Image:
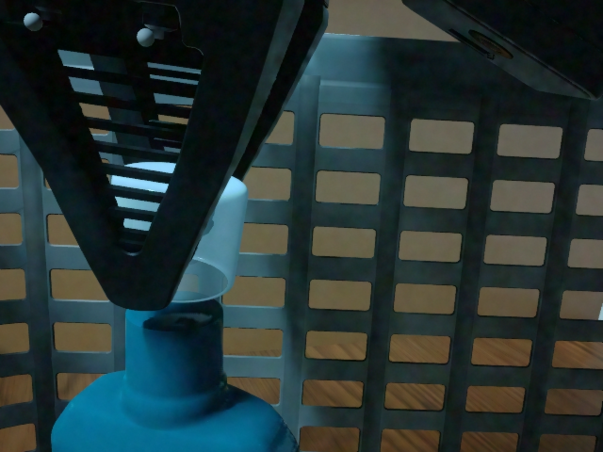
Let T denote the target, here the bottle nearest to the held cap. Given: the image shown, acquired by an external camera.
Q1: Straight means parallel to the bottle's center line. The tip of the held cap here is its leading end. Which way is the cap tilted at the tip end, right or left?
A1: Left
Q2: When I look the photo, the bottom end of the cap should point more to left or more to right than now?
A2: right
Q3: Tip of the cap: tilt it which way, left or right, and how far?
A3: 6° to the right
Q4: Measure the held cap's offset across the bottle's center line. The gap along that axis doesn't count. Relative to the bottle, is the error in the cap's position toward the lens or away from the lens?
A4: Toward the lens
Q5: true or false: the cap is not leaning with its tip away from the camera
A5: false
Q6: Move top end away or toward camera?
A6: away
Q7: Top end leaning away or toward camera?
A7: toward
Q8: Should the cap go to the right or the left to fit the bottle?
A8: It should go to the right.
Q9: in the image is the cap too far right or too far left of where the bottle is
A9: too far left
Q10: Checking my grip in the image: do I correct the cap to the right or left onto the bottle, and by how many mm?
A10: Right, 0.9 mm
